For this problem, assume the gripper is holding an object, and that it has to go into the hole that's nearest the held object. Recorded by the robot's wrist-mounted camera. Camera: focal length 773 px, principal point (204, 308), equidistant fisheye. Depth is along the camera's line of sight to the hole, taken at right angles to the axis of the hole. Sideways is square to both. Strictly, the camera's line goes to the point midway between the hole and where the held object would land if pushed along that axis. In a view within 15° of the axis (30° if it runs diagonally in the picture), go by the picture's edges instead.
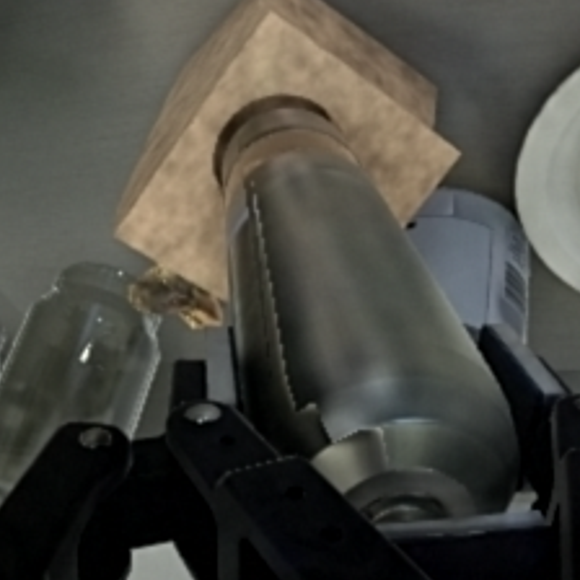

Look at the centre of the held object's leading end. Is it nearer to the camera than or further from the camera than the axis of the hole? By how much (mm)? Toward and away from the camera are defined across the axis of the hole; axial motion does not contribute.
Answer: 4 mm further

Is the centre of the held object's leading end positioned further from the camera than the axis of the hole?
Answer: Yes

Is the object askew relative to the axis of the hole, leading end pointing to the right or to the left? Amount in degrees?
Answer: 4 degrees right

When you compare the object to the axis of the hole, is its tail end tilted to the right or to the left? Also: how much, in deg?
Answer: 4 degrees left

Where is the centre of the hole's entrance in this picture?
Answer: (281, 162)

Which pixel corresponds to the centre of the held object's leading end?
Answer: (287, 170)

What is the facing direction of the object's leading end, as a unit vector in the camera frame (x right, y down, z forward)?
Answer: [0.00, -0.45, 0.89]

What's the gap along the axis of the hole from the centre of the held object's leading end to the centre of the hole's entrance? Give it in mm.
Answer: Can't tell exactly at this size: roughly 0 to 10 mm. A closer look would help.

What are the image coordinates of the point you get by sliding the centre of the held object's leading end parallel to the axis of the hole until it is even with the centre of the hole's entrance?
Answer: (286, 169)

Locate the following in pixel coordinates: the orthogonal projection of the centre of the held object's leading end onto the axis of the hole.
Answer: (282, 163)
